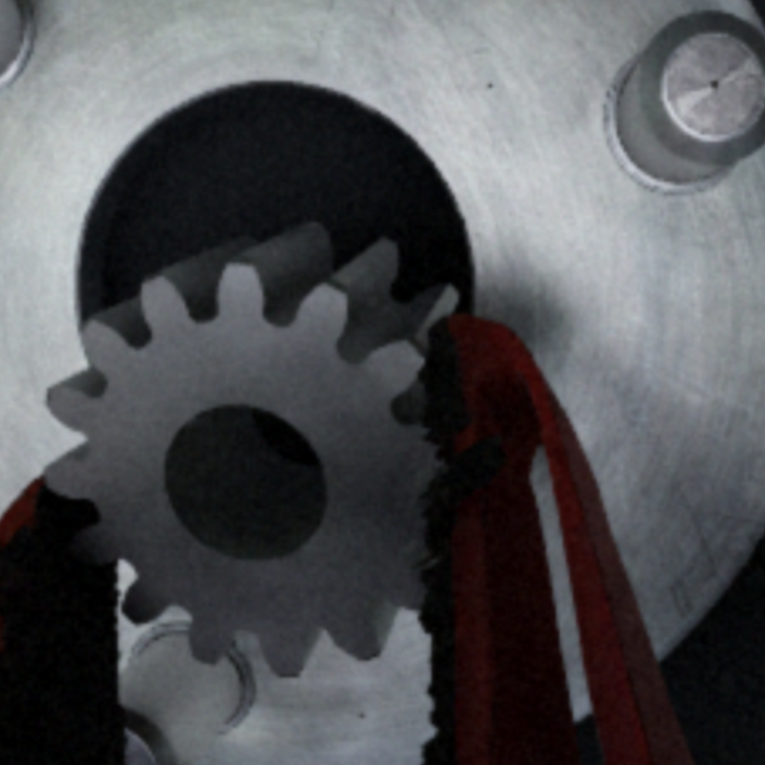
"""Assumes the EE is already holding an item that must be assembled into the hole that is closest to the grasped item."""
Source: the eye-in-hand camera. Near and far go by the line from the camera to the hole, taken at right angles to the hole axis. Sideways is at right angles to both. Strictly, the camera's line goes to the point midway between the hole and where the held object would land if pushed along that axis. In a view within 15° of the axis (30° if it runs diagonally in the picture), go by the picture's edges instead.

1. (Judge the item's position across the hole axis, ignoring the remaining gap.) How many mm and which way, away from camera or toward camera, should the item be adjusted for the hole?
2.3 mm away from the camera.
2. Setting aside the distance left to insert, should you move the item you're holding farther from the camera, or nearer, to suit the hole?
Farther
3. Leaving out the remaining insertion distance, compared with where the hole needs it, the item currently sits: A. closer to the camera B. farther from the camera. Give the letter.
A
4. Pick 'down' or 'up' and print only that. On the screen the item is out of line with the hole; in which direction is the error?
down
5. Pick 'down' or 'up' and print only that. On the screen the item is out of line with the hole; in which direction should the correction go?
up
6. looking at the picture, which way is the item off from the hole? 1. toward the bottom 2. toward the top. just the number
1
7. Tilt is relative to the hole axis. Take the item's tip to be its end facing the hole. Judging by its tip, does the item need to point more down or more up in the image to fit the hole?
down
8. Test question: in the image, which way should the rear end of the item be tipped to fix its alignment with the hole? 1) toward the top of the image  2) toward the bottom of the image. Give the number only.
1
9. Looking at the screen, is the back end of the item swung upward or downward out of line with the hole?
downward
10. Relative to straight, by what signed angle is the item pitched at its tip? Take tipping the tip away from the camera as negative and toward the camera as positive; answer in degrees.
+5°
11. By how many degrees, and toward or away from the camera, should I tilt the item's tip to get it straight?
5 degrees, away from the camera.
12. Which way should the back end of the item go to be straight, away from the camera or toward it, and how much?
Toward the camera, 5 degrees.
